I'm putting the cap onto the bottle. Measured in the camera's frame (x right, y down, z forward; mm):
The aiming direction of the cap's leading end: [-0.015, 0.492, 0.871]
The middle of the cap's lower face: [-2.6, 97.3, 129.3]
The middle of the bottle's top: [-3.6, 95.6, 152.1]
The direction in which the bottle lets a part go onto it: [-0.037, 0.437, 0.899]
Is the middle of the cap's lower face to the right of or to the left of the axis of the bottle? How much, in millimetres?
right, 0.3 mm
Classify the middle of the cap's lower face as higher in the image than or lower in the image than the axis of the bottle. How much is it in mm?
lower, 11.5 mm
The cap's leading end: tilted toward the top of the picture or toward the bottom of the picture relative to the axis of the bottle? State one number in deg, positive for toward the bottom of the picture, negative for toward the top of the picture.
4
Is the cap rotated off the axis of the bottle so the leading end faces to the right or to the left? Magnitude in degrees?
right, 1°
